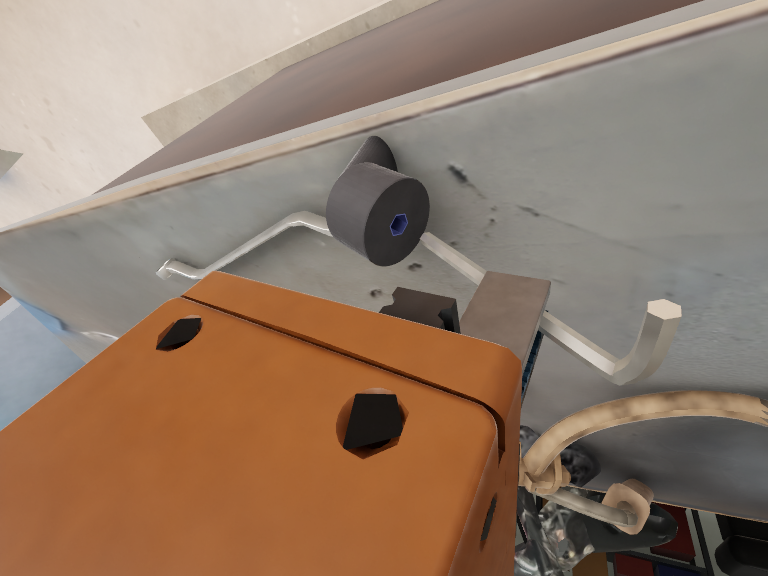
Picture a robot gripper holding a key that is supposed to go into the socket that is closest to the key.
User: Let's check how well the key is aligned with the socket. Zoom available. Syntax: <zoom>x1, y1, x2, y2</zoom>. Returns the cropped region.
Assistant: <zoom>390, 170, 520, 300</zoom>
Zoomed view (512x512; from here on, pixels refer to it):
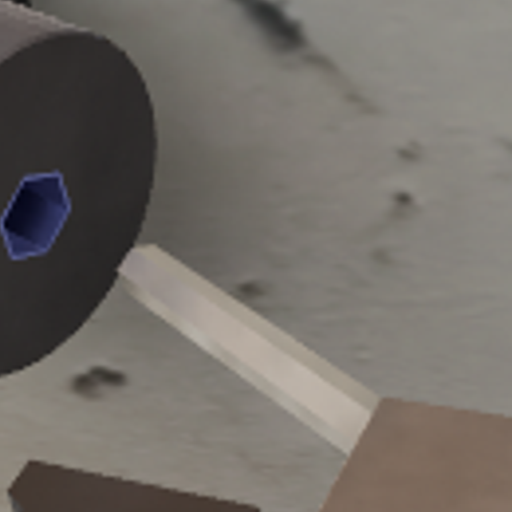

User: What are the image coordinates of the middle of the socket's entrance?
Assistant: (35, 215)

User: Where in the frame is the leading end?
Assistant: (139, 267)

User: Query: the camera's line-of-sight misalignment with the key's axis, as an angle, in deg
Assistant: 41.9°

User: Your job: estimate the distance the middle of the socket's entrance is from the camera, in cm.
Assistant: 18.9 cm

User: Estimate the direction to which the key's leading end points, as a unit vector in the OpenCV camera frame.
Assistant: [-0.46, -0.48, 0.74]

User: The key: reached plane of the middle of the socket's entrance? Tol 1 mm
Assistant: No

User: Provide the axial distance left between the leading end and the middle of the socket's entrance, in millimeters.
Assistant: 13 mm

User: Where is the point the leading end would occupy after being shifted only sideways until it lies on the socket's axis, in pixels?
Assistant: (106, 251)

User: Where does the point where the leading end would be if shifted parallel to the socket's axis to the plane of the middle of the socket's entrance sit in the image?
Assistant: (69, 233)

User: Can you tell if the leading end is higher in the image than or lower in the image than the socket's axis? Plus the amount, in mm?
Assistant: 0 mm

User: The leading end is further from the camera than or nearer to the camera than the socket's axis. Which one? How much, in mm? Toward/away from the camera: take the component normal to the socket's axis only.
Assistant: Further, 9 mm

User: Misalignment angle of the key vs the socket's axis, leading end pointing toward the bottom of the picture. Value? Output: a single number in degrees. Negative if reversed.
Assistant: -5.2

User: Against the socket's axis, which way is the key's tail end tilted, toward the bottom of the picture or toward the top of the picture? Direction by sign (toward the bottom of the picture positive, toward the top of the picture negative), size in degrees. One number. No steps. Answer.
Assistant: 5.2

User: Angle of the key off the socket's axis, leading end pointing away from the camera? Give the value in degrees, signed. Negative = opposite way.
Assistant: 14.4

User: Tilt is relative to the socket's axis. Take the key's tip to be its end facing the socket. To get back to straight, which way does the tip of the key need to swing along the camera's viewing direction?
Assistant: Toward the camera
